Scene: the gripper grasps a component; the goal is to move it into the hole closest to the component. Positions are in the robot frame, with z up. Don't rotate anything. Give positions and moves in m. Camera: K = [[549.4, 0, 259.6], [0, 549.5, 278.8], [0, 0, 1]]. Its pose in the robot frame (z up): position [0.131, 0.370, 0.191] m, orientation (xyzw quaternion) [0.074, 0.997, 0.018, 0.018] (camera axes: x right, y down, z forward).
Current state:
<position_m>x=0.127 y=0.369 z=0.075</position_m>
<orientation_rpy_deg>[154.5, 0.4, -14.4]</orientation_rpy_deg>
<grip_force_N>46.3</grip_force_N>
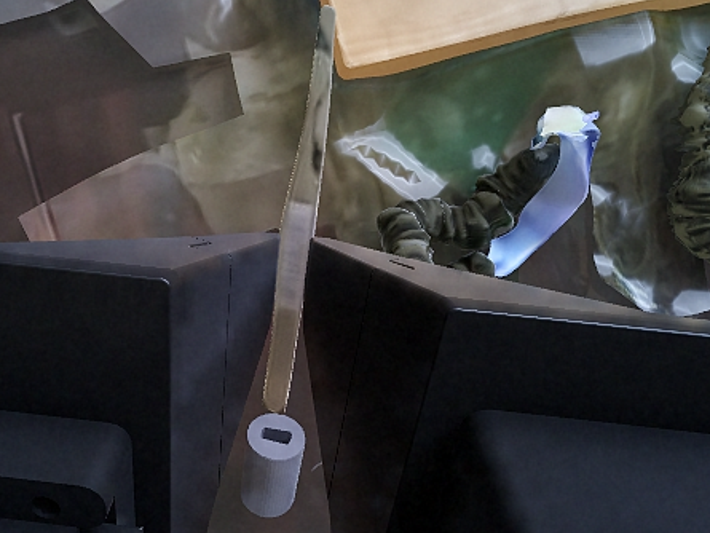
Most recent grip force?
46.3 N
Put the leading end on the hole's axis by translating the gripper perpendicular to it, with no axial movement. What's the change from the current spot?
x=-0.003 y=-0.003 z=-0.006
